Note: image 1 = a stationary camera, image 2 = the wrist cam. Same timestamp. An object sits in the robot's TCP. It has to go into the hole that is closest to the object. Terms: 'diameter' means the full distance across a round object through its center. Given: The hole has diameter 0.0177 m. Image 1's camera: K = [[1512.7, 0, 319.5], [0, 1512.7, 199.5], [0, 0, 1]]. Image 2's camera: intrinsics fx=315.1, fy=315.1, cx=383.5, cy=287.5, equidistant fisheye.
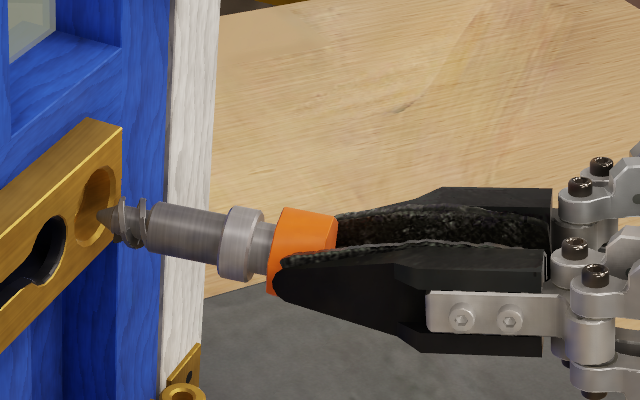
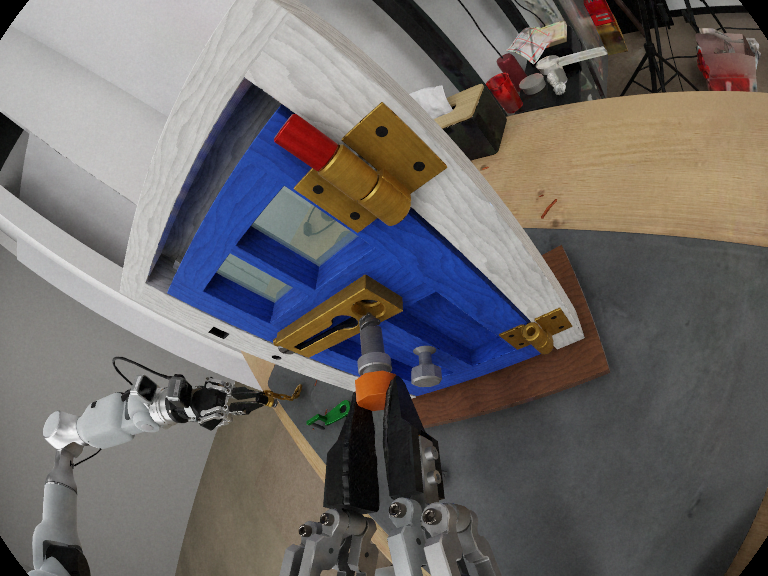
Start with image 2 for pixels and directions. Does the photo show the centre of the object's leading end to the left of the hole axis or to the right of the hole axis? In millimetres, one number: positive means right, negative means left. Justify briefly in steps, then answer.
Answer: Leading end at (368, 313), hole at (368, 309)
Gap along the axis ≈ 1.5 mm
Pushed straight in, it lands at (368, 310)
Its miss has a component of 0.3 px right
Scale that way ≈ 1.75 px/mm
Offset = 0.3 / 1.75 = 0.2 mm
Answer: 0.2
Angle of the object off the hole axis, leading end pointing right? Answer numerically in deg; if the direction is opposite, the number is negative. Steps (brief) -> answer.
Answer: Leading end at (368, 313)
50 mm back along its center line: (377, 393)
If it were straight, that would be at (366, 397)
The difference has a component of 11.6 px right
At about 2.06 px/mm, that's 11.6 / 2.06 = 5.6 mm
Its rear end leans asin(5.6 / 50) = 6° that way, so its leading end points left
Answer: -6
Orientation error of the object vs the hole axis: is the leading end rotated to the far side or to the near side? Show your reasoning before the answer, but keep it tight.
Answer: Leading end at (368, 313)
50 mm back along its center line: (377, 393)
If it were straight, that would be at (366, 397)
The difference has a component of 3.7 px to the near side
At about 0.62 px/mm, that's 3.7 / 0.62 = 6.0 mm
Its rear end leans asin(6.0 / 50) = 7° that way, so its leading end points to the far side
Answer: far side
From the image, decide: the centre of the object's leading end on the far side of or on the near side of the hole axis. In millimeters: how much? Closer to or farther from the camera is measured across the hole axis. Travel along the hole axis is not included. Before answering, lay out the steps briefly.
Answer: Image 2: leading end at (368, 313), hole at (368, 309)
Image 1: leading end at (97, 215), hole at (94, 205)
Let g be the gap along the axis, d the offset away from image 2's camera, and s the offset to the right in image 2
s ≈ 0.2 mm
In image 2 it looks 2.3 mm out along the axis: 0.83 g + 0.55 d = 2.3
In image 1 it looks 1.9 mm across the axis (down is positive): 0.98 d + 0.2 s = 1.9
Solving: g = 1.5 mm, d = 1.9 mm
Answer: far side, 1.9 mm
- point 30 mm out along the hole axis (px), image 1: (210, 241)
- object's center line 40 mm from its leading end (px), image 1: (263, 248)
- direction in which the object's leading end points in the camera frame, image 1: [-0.97, -0.19, 0.14]
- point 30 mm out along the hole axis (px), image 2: (366, 357)
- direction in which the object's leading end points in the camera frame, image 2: [-0.12, -0.72, 0.69]
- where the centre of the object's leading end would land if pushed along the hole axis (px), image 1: (91, 213)
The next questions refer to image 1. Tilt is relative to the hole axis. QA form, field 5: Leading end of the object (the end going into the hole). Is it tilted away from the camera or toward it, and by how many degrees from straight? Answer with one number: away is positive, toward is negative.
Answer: -8°
